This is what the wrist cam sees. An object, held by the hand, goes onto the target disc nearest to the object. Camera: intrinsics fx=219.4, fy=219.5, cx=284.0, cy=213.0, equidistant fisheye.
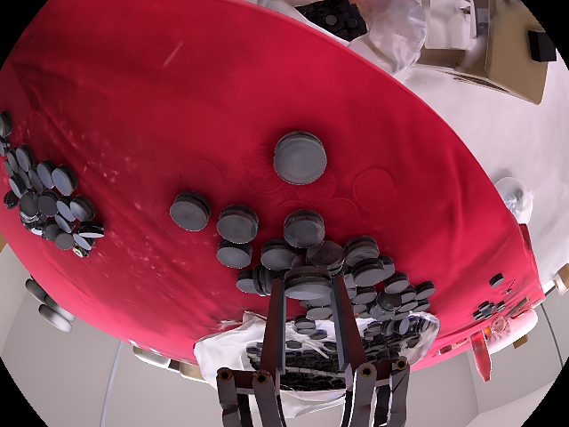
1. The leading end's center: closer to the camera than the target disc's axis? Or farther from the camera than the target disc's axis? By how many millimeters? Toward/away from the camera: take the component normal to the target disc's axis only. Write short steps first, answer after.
Leading end at (307, 275), target disc at (304, 235)
Gap along the axis ≈ 35.3 mm
Pushed straight on, it lands at (305, 239)
Its miss has a component of 4.2 px farther from the camera
Scale that way ≈ 0.84 px/mm
Offset = 4.2 / 0.84 = 5.0 mm
=> Farther, 5.0 mm

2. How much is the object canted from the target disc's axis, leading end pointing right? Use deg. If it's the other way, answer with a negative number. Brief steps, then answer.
Leading end at (307, 275)
10 mm back along its center line: (308, 288)
If it were straight, that would be at (308, 287)
The difference has a component of 0.1 px right
At about 1.46 px/mm, that's 0.1 / 1.46 = 0.1 mm
Its rear end leans asin(0.1 / 10) = 1° that way, so its leading end points left
=> -1

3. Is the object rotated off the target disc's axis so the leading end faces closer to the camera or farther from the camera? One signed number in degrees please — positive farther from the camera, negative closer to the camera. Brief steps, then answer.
If it were straight, the object would be seen about 58° from end-on
It's seen about 67° from end-on
Its rear end leans 67 - 58 = 9° farther from the camera, so its leading end points closer to the camera
=> -9

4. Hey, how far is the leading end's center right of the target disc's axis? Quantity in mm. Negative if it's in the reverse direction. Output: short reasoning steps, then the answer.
Leading end at (307, 275), target disc at (304, 235)
Gap along the axis ≈ 35.3 mm
Pushed straight on, it lands at (305, 239)
Its miss has a component of 0.8 px right
Scale that way ≈ 1.24 px/mm
Offset = 0.8 / 1.24 = 0.6 mm
=> +0.6
